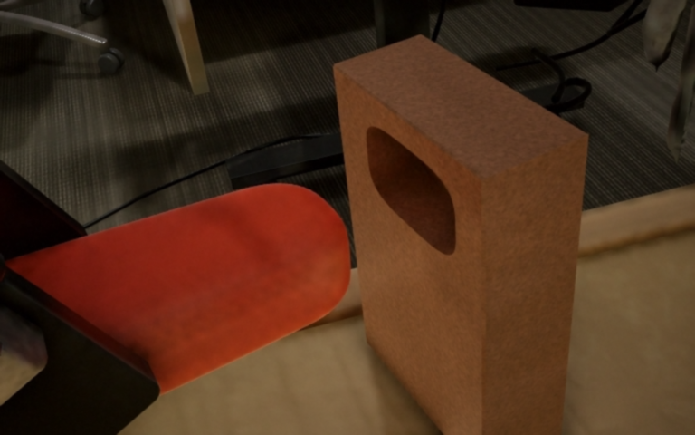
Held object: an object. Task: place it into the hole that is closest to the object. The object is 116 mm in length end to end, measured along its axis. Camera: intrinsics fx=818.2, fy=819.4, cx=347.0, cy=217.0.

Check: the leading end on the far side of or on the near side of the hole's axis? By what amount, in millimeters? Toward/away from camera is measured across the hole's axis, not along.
1.4 mm to the far side

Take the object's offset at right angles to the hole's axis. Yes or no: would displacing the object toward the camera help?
Yes

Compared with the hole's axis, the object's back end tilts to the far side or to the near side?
near side

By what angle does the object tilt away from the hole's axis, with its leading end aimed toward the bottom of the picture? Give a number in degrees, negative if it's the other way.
+2

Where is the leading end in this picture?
(337, 230)

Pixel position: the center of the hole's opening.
(408, 188)

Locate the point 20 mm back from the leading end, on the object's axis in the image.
(250, 263)

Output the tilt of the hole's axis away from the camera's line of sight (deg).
66

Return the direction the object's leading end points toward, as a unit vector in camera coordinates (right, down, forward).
[0.88, -0.32, 0.36]

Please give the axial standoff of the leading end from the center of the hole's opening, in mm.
18.3

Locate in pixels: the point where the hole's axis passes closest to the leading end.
(334, 219)

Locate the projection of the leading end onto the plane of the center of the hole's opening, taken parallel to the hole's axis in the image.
(410, 199)

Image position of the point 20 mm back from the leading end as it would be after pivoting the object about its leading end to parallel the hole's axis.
(251, 267)

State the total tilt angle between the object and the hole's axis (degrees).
3
